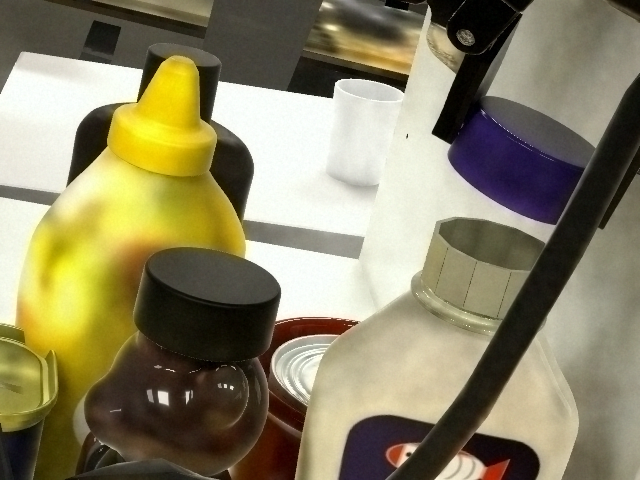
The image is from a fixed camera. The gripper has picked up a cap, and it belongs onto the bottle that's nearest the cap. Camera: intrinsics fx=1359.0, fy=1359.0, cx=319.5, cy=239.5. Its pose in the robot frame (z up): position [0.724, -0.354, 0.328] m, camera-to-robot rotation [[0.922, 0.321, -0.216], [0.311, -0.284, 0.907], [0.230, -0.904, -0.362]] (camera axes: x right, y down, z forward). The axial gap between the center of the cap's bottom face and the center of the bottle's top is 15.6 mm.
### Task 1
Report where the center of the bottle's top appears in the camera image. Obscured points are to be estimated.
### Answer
(496, 243)
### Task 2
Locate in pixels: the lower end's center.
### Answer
(513, 187)
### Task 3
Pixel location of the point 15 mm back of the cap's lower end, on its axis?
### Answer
(539, 140)
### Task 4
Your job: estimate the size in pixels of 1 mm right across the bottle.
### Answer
3.7
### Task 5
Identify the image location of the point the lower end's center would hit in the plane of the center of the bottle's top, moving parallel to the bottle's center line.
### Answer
(497, 238)
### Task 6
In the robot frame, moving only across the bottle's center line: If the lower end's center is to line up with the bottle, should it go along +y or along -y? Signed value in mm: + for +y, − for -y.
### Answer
-4.4
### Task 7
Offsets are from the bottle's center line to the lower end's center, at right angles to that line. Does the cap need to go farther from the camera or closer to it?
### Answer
Closer to the camera, by 4.5 mm.
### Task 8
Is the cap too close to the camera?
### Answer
No.
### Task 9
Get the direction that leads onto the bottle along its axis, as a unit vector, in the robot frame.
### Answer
[0.00, 0.00, -1.00]
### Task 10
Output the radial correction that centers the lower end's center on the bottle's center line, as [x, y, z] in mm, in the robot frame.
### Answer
[0.7, -4.4, 0.0]
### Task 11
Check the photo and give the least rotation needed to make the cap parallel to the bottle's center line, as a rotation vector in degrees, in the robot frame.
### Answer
[2, -11, 0]
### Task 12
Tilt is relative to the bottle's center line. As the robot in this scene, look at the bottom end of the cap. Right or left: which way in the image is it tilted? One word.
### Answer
left
